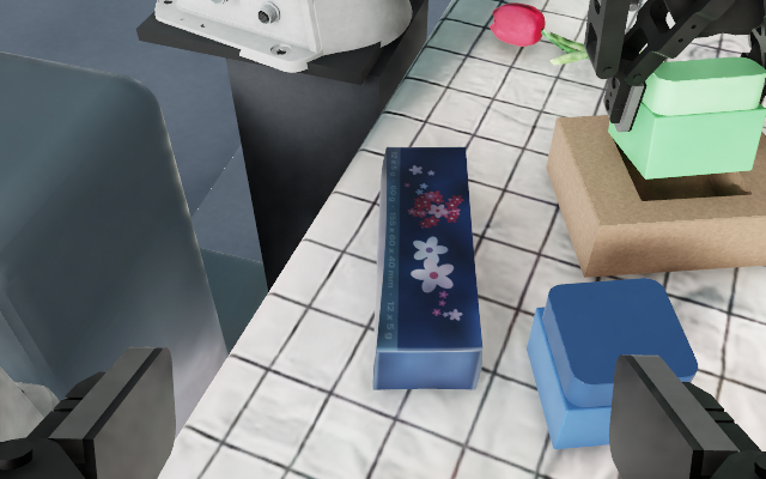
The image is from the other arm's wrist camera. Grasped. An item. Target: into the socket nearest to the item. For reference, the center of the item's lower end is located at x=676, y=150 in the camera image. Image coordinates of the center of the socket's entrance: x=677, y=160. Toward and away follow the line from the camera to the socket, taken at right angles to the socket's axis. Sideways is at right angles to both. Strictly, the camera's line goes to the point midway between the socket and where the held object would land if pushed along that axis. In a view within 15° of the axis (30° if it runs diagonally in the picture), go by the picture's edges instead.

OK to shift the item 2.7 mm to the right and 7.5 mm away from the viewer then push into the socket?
No. Tilt the item's upper end 8° to the right and 11° toward the viewer, pivoting on its lower end. Then make that move, and push it straight in.
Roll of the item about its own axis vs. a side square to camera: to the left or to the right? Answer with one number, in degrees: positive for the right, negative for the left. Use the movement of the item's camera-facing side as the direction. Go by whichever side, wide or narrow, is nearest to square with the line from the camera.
27
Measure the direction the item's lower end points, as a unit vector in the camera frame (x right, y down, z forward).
[0.04, 0.83, 0.55]
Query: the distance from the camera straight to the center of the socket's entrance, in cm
49.8 cm
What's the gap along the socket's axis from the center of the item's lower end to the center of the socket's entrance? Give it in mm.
12.8 mm
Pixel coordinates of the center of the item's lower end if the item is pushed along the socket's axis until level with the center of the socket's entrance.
x=670, y=166
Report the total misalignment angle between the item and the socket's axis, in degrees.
14
